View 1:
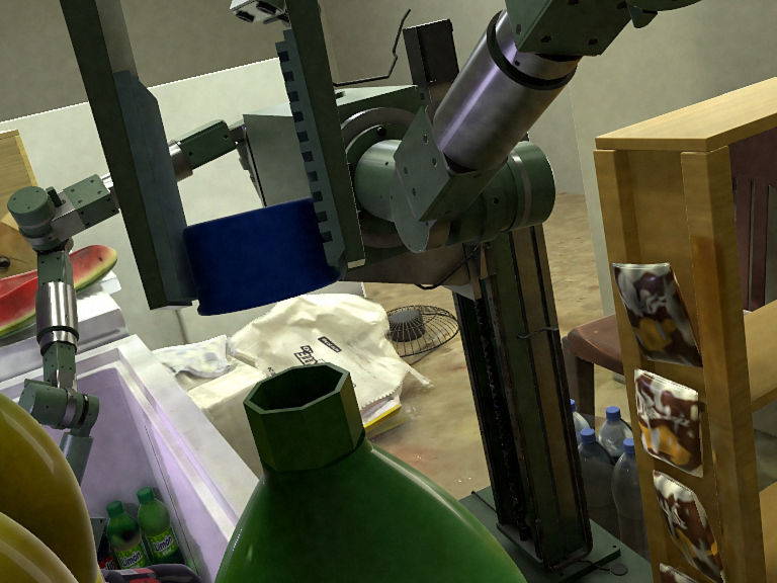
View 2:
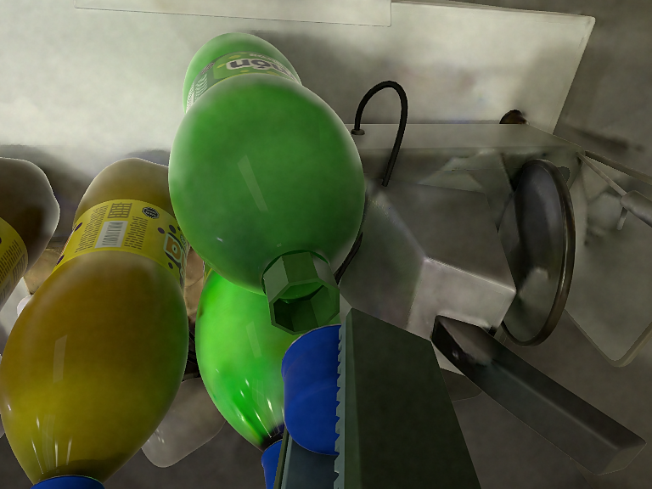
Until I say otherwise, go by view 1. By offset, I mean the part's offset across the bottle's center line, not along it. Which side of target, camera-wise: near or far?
Near.
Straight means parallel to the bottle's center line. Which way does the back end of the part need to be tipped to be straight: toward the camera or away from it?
The back end needs to be tipped toward the camera.
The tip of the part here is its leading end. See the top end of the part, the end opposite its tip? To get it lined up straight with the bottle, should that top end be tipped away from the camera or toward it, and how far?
Toward the camera, 10 degrees.
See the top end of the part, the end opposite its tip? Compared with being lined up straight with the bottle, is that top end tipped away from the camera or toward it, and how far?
Away from the camera, 10 degrees.
